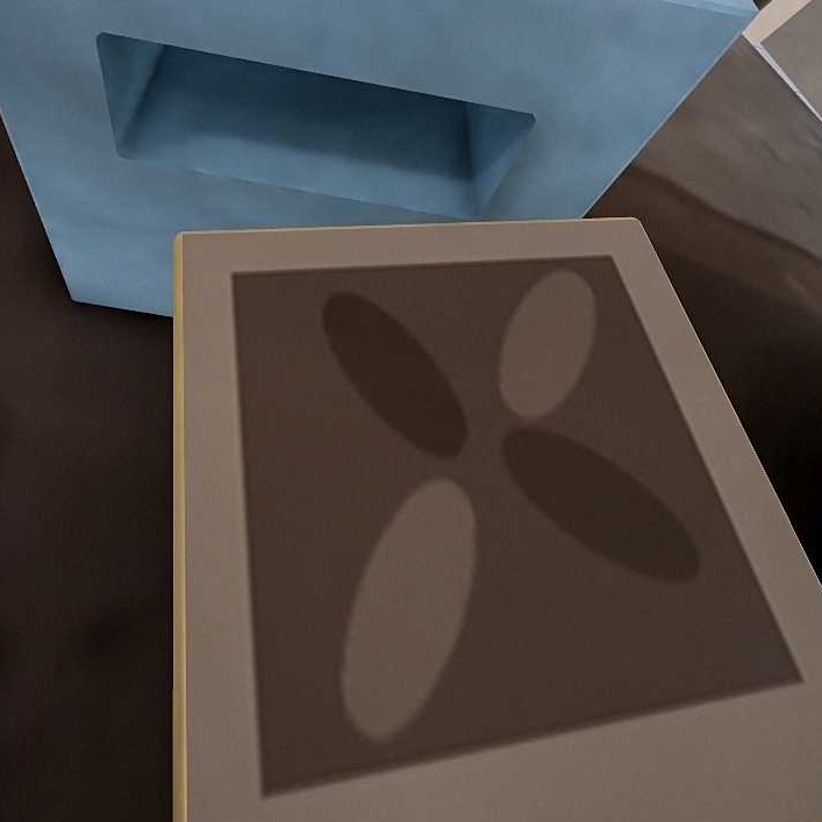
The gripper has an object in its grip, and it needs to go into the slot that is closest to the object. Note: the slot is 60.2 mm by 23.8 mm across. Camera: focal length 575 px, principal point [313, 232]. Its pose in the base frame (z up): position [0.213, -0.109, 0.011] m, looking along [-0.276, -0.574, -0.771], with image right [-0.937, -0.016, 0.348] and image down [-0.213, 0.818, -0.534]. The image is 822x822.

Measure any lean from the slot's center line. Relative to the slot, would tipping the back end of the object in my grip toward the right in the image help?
No
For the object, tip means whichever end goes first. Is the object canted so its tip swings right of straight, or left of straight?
Left
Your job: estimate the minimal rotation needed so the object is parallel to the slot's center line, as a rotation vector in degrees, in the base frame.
[1, 0, -14]
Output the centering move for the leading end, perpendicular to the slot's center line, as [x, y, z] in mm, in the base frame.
[14.2, -1.3, -2.1]
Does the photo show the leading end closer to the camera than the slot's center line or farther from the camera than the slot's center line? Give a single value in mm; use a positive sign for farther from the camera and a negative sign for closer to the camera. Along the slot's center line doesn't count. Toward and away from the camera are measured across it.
3.0
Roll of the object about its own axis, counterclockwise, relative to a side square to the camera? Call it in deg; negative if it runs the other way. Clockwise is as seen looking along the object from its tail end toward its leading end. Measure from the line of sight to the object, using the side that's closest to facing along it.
-21.5
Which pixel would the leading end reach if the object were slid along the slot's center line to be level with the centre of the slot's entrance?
[403, 159]
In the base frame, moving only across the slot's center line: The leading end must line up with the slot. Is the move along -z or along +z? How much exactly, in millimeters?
-z, 2.1 mm
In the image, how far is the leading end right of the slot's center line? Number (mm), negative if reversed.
14.1
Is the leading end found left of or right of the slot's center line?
Right
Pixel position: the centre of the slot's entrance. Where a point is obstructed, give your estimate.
[310, 138]
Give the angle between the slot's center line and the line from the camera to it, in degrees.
44.1 deg
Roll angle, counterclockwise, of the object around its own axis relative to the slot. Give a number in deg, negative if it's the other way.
0.5
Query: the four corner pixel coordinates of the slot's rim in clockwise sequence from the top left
[94, 30], [542, 115], [476, 221], [117, 157]
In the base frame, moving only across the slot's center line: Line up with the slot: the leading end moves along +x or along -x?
+x
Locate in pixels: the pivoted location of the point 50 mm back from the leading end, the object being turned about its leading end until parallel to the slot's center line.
[392, 781]
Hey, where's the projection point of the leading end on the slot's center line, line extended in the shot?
[294, 240]
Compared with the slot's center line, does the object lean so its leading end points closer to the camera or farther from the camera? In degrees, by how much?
Closer, 5.8 deg
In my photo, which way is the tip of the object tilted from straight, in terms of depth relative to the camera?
Toward the camera
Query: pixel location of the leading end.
[401, 263]
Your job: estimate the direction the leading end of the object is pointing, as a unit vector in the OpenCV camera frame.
[-0.13, -0.85, 0.52]
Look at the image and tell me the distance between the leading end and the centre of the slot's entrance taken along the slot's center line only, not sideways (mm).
18.9 mm
